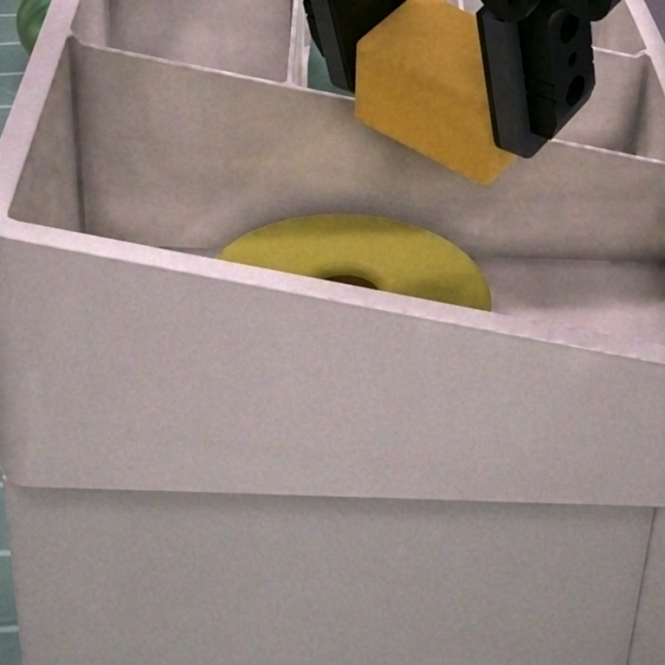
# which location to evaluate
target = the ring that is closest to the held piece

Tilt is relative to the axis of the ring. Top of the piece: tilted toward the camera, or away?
Toward
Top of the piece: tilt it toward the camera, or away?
Away
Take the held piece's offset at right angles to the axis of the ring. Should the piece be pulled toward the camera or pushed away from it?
pulled
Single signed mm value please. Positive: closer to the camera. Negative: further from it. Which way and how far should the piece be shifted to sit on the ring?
15.4
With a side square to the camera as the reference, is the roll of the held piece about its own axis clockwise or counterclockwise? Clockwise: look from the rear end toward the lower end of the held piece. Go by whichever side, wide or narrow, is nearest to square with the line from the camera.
clockwise
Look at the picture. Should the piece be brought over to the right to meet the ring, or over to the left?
left
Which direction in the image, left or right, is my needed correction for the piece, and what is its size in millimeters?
Left, 20.7 mm
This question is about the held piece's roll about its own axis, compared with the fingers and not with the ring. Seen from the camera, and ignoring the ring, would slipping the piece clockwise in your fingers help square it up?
Yes
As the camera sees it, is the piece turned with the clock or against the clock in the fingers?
against
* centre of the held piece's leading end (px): (449, 126)
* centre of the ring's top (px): (346, 284)
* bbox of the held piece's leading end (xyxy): [351, 65, 547, 191]
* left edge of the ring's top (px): (203, 276)
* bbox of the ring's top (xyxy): [203, 211, 489, 368]
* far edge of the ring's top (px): (353, 211)
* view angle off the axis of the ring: 57°
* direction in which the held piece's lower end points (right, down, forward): [-0.01, 0.66, 0.75]
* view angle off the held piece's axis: 48°
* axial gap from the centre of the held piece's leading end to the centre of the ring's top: 32.9 mm
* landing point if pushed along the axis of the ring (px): (439, 253)
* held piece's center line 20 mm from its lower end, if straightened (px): (455, 42)
